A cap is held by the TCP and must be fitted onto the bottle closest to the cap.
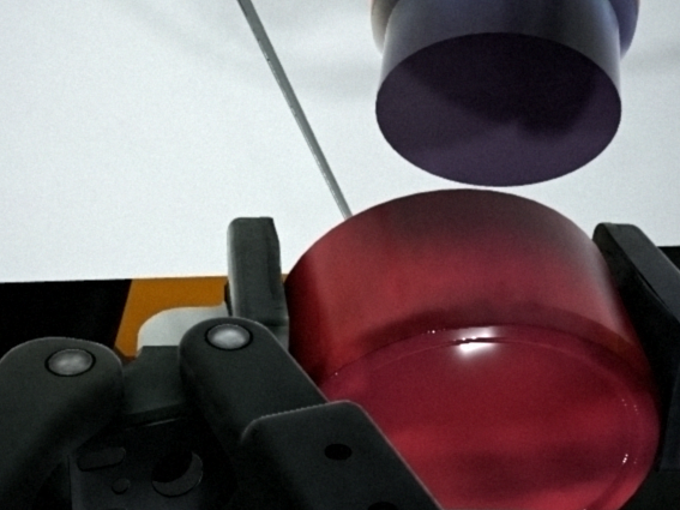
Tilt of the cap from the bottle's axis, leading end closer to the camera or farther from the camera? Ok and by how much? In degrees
19° farther

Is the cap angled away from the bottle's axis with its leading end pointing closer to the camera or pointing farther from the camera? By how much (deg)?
19° farther

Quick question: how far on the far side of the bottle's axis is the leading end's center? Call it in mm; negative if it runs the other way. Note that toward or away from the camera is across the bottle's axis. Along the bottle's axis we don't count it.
0.5

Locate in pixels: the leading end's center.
x=439, y=321

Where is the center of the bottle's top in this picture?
x=494, y=116

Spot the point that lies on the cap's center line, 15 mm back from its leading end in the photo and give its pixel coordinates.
x=453, y=392

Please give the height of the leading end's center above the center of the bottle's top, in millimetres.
41.5

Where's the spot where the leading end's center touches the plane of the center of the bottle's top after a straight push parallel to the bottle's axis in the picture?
x=456, y=116
